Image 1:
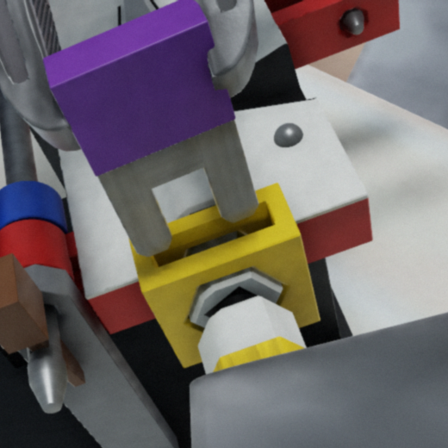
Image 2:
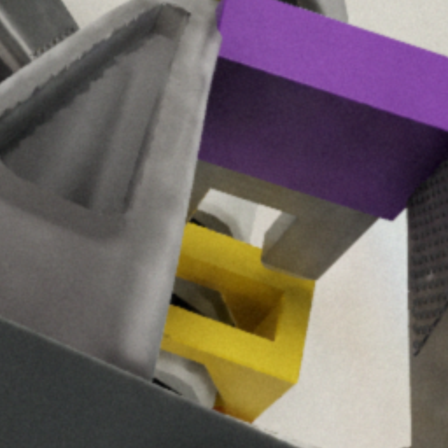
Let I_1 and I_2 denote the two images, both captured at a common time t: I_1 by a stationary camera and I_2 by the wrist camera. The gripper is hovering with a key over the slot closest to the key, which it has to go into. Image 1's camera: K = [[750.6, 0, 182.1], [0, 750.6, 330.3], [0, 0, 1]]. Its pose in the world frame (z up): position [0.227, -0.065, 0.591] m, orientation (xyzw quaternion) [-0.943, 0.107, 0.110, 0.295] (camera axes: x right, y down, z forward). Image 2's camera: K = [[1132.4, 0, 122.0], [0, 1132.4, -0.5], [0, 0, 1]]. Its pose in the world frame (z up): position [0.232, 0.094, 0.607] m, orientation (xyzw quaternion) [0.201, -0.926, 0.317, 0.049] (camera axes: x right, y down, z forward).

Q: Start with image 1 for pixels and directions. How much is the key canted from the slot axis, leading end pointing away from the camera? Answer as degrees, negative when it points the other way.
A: -1
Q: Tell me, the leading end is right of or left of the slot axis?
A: left
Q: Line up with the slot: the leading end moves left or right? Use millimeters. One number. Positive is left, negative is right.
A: -1.9
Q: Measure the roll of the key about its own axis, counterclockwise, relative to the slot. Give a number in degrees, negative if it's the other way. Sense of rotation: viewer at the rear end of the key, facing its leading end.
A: 2
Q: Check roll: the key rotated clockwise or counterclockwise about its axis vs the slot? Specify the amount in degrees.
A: 2° counterclockwise
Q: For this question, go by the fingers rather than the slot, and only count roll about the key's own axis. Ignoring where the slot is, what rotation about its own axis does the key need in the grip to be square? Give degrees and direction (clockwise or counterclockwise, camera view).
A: 7° clockwise
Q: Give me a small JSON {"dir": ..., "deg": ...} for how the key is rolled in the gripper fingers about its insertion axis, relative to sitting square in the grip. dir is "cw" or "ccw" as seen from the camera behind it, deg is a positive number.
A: {"dir": "ccw", "deg": 7}
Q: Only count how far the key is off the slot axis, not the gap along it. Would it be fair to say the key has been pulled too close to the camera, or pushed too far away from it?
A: pulled
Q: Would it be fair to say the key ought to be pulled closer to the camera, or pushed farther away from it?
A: pushed
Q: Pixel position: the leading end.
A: [199, 233]
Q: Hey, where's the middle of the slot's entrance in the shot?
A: [210, 234]
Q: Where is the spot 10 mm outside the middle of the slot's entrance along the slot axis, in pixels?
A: [197, 200]
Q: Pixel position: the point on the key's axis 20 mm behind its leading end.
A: [168, 155]
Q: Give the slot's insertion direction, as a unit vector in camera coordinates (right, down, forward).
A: [0.27, 0.53, 0.80]
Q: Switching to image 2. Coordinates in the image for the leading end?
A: [214, 245]
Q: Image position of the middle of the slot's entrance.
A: [182, 281]
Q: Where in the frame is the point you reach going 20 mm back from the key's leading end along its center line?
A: [268, 171]
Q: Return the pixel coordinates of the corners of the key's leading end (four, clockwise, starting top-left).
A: [126, 205], [306, 263], [303, 284], [120, 226]
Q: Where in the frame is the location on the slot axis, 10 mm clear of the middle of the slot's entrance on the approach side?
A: [205, 248]
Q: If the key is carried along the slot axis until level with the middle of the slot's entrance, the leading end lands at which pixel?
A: [202, 261]
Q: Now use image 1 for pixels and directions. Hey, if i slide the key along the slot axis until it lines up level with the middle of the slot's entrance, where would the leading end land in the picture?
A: [205, 249]
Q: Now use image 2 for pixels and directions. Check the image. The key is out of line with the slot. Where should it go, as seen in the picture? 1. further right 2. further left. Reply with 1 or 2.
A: 2
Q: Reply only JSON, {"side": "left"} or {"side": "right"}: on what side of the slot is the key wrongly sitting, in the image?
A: {"side": "right"}
